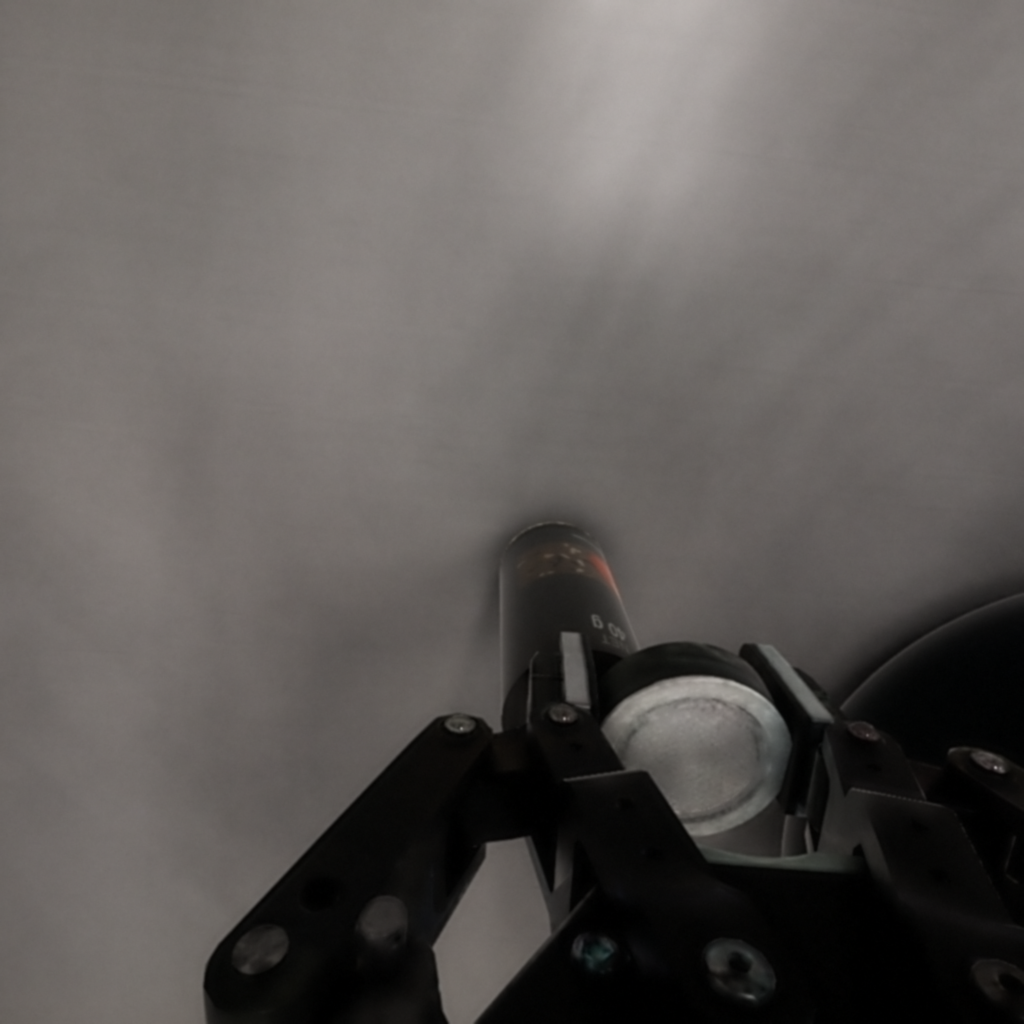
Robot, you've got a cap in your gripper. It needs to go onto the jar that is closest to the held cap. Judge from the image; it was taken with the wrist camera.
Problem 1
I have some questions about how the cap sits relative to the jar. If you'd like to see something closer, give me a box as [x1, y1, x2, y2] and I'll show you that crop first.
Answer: [380, 410, 900, 930]
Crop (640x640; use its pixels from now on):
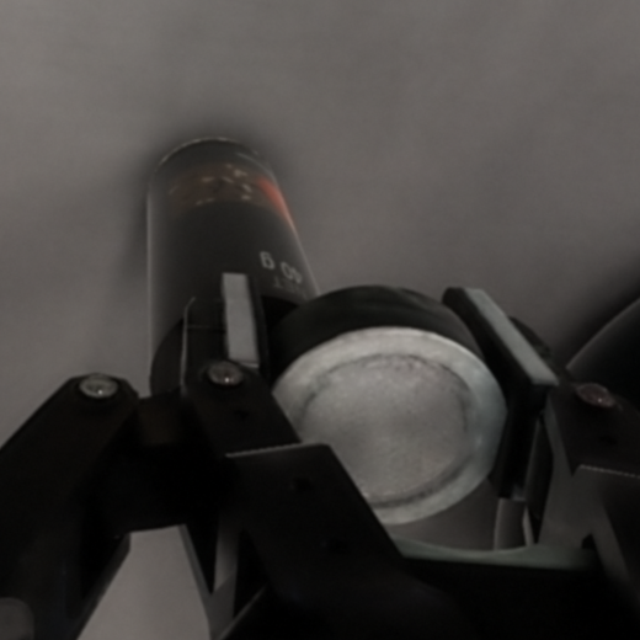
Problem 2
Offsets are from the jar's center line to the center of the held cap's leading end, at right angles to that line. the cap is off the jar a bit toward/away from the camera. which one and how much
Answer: toward, 7 mm
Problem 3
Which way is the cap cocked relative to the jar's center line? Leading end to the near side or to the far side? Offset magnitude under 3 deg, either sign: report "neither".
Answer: neither
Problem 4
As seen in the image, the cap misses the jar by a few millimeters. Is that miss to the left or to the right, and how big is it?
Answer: To the right, 21 mm
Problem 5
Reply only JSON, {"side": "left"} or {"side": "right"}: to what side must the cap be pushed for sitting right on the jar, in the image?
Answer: {"side": "left"}
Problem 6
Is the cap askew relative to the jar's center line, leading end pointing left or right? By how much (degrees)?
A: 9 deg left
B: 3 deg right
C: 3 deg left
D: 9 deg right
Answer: B
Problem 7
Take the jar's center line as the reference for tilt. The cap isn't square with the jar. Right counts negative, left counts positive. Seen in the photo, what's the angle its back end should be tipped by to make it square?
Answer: -3°
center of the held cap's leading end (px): (364, 382)
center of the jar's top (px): (247, 380)
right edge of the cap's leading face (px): (479, 356)
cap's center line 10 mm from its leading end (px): (377, 422)
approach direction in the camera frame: [-0.02, -0.34, 0.94]
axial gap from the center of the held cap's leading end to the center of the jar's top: 18 mm
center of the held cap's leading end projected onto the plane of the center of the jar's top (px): (340, 323)
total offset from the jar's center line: 23 mm
